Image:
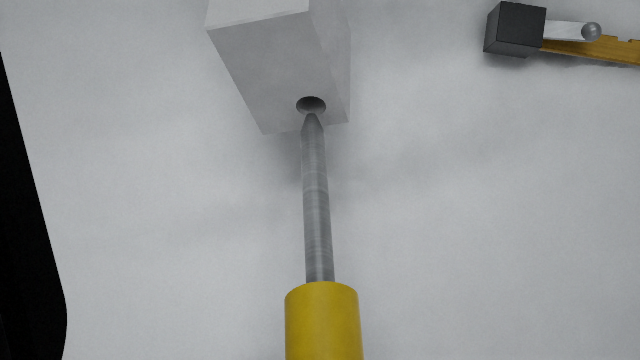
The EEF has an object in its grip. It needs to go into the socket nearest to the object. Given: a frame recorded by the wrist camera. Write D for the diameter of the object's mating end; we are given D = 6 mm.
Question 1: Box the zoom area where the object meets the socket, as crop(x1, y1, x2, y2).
crop(250, 80, 380, 210)
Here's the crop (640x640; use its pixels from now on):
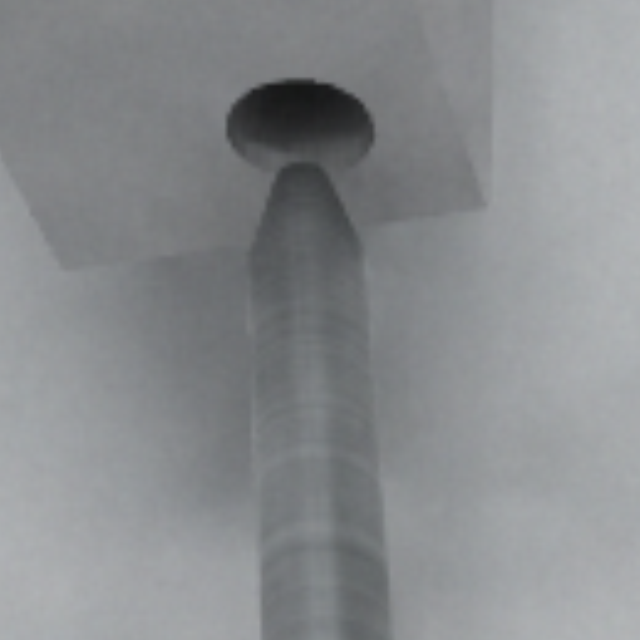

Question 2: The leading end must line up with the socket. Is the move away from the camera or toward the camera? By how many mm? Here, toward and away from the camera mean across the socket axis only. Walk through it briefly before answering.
Leading end at x=301, y=176, socket at x=300, y=130
Gap along the axis ≈ 1.7 mm
Pushed straight in, it lands at x=303, y=151
Its miss has a component of 20.8 px away from the camera
Scale that way ≈ 13.04 px/mm
Offset = 20.8 / 13.04 = 1.6 mm
So: toward, 1.6 mm

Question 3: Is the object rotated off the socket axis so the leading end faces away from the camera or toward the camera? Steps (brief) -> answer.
Leading end at x=301, y=176
20 mm back along its center line: x=318, y=485
If it were straight, that would be at x=283, y=499
The difference has a component of 14.9 px toward the camera
At about 12.2 px/mm, that's 14.9 / 12.2 = 1.2 mm
Its tail end leans asin(1.2 / 20) = 3° that way, so its leading end points away from the camera
So: away
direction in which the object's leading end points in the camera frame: [-0.05, -0.78, 0.62]
